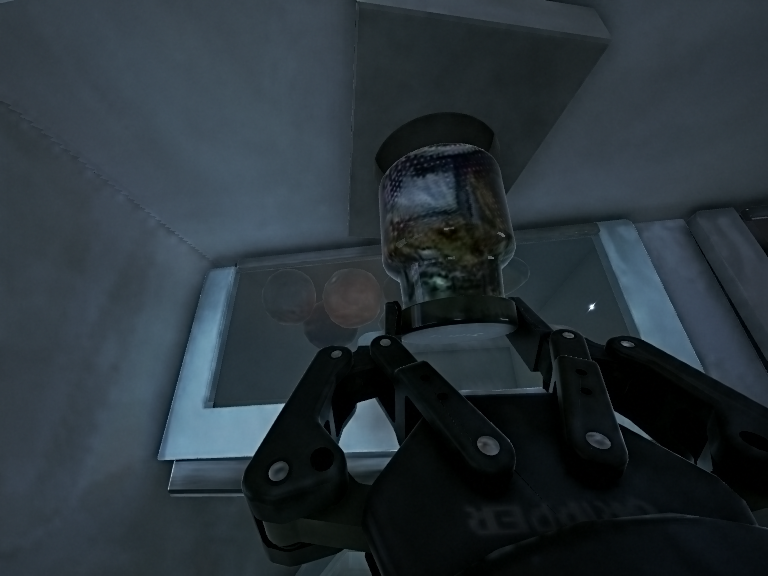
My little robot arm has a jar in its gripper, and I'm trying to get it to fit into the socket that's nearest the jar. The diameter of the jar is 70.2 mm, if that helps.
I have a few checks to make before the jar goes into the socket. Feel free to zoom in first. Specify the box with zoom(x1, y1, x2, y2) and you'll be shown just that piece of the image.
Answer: zoom(260, 20, 580, 340)
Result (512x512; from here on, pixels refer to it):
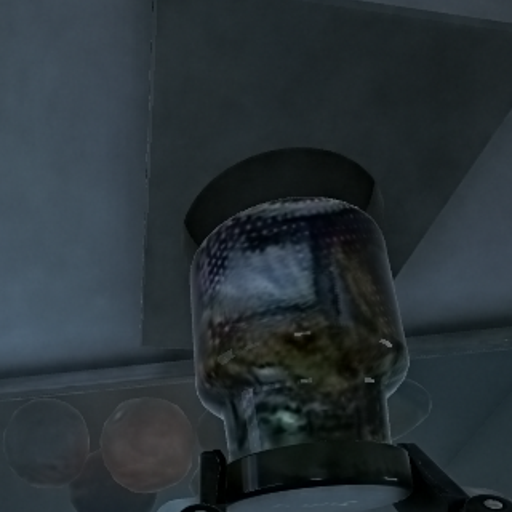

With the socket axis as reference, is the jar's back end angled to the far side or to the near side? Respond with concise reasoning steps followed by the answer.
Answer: If it were straight, the jar would be seen about 47° from end-on
It's seen about 54° from end-on
Its back end leans 54 - 47 = 7° to the far side, so its leading end points to the near side
=> Far side

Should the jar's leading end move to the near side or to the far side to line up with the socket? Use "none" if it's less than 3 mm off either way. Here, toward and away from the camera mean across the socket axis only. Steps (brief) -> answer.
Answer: Leading end at (283, 262), socket at (280, 240)
Gap along the axis ≈ 5.8 mm
Pushed straight in, it lands at (282, 251)
Its miss has a component of 10.5 px to the far side
Scale that way ≈ 2.0 px/mm
Offset = 10.5 / 2.0 = 5.2 mm
=> Near side

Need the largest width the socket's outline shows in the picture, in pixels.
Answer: 207 px

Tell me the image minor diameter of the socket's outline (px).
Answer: 153 px

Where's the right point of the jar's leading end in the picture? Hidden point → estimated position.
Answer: (378, 244)

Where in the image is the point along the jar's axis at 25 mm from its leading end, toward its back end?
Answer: (291, 321)

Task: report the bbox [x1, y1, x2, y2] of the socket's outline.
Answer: [181, 147, 384, 305]

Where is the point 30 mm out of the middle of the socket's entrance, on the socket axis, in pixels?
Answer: (288, 305)

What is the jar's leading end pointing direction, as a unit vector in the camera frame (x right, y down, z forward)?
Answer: [-0.05, -0.95, 0.32]

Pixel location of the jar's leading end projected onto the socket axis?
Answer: (281, 252)
